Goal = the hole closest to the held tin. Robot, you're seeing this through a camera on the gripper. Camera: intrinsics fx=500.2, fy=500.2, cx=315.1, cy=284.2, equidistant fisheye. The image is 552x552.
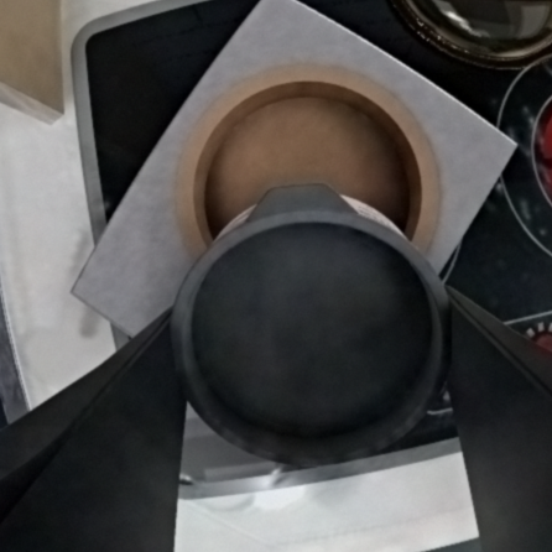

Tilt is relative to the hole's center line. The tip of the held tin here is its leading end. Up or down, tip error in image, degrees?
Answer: Up 14°
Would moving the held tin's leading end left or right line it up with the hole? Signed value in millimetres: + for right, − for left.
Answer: -0.9
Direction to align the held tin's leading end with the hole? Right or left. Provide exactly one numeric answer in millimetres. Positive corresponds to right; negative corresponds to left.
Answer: -0.9
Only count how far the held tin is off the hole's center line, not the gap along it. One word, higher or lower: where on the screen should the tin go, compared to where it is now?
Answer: higher
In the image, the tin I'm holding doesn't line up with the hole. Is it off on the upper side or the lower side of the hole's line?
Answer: lower
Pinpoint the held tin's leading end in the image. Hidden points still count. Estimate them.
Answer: (311, 308)
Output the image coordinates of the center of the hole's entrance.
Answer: (307, 191)
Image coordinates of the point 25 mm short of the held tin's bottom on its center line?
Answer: (312, 346)
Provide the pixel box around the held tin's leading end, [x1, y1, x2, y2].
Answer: [196, 191, 426, 406]
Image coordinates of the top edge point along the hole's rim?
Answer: (307, 81)
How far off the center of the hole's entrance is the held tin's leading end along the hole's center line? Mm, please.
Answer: Can't tell exactly from nearly end-on: about 0 to 15 mm. A side view would settle it.
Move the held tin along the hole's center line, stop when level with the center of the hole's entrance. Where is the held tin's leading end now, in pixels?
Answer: (310, 304)
